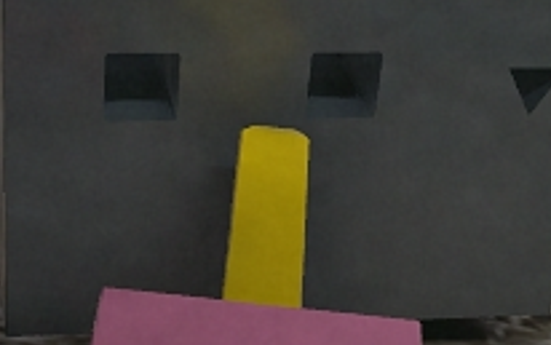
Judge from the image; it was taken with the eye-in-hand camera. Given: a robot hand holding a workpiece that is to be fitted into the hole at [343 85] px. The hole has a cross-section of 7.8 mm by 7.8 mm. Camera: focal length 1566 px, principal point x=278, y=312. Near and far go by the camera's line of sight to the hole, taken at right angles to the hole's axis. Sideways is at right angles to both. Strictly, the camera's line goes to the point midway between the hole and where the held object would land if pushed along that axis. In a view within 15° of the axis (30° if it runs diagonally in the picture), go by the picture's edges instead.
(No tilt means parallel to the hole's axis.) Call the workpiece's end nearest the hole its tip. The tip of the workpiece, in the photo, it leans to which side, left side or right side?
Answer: right
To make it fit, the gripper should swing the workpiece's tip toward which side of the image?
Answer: Left
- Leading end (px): x=272, y=145
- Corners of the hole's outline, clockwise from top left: x=311, y=52, x=383, y=52, x=374, y=118, x=304, y=119
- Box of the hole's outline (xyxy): [304, 52, 383, 119]
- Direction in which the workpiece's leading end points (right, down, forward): [0.04, -0.63, 0.78]
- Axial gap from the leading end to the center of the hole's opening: 0.59 cm
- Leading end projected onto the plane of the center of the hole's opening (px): x=261, y=119
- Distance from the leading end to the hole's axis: 0.95 cm
